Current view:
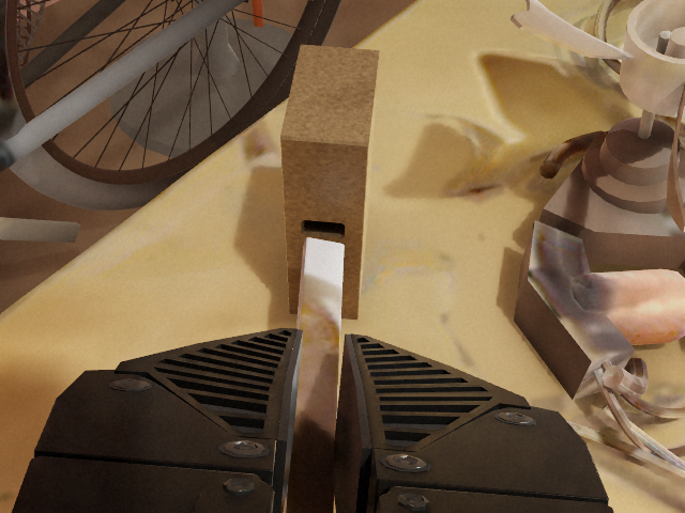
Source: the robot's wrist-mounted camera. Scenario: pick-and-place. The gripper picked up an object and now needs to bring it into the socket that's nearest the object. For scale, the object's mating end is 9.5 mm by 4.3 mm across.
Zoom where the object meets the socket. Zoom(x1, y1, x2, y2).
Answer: zoom(220, 160, 460, 400)
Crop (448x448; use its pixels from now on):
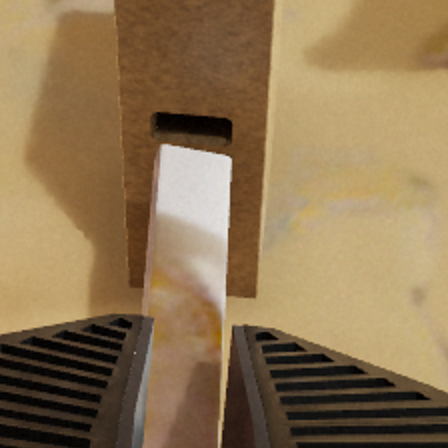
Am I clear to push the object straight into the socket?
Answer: Not yet. Tilt the object's rear end 4° left, pivoting on its leading end. Twist it 13° counterclockwise, as seen from its rear end. Shift the object 0.8 mm left and 2.3 mm away from the camera. Then guide it straight in.
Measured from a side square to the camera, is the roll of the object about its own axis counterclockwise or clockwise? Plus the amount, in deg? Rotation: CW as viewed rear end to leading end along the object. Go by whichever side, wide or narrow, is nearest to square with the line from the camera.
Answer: 10° clockwise
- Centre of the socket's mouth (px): (191, 129)
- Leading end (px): (192, 160)
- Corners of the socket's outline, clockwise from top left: (150, 111), (233, 118), (232, 147), (151, 140)
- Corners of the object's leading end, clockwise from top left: (160, 143), (232, 156), (224, 176), (153, 164)
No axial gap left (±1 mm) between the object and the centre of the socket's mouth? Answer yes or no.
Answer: No
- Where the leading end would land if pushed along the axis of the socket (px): (199, 118)
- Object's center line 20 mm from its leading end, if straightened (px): (173, 287)
